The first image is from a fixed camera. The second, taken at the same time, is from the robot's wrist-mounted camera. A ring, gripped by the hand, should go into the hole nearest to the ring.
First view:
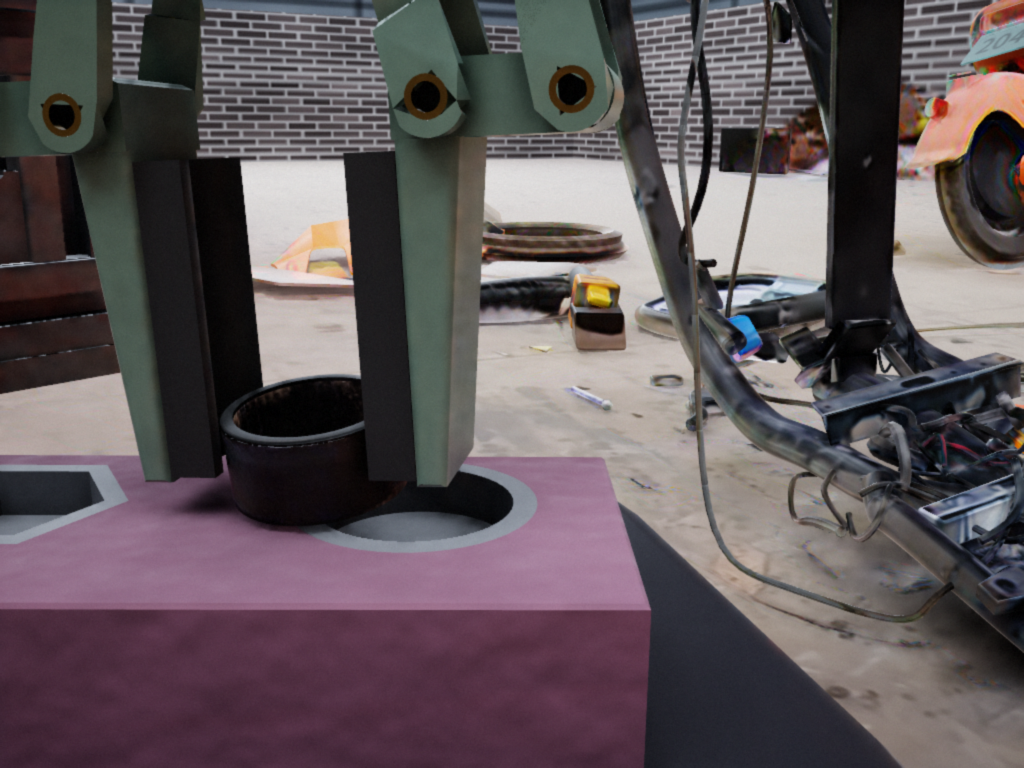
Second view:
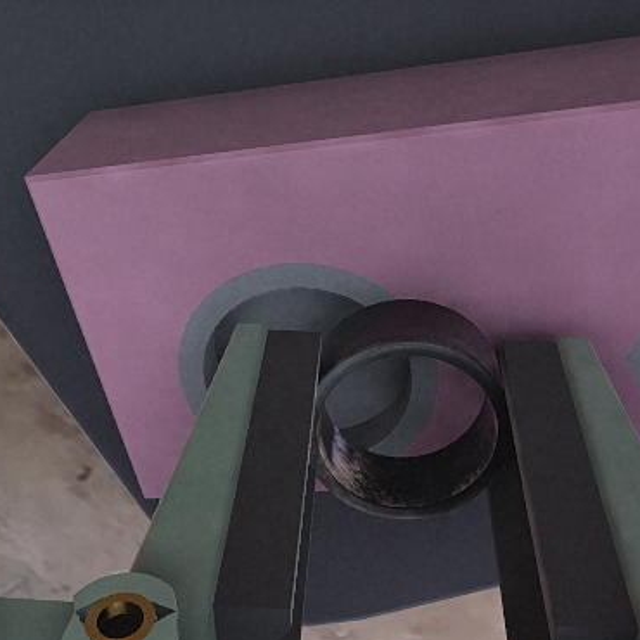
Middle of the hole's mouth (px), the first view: [414, 501]
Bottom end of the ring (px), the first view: [322, 483]
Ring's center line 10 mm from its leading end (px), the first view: [314, 429]
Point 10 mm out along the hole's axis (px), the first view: [413, 445]
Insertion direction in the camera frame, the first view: [-0.01, 0.97, 0.25]
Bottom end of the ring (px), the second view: [403, 388]
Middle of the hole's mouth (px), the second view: [306, 380]
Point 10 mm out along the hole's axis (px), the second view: [298, 418]
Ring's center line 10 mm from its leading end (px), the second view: [405, 420]
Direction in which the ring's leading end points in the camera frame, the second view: [0.06, -0.50, 0.87]
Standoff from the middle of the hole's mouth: 3 mm
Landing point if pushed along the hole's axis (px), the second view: [404, 377]
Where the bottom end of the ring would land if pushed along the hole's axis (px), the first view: [323, 500]
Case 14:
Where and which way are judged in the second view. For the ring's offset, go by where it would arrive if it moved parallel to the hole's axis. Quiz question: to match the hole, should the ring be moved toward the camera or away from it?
Away from it
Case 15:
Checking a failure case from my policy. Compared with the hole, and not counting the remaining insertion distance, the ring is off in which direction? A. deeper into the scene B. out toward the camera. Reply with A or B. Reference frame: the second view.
B
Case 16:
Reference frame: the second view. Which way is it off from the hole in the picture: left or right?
Right
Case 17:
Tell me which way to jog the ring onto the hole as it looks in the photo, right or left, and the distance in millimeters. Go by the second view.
Left, 15 millimeters
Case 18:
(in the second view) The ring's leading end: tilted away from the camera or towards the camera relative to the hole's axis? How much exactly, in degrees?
Away, 8°
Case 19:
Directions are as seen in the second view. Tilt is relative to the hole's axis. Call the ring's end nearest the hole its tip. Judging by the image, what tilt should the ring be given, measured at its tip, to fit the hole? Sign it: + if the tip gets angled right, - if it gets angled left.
3°
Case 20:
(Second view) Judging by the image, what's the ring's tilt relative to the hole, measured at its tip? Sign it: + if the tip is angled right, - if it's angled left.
-3°
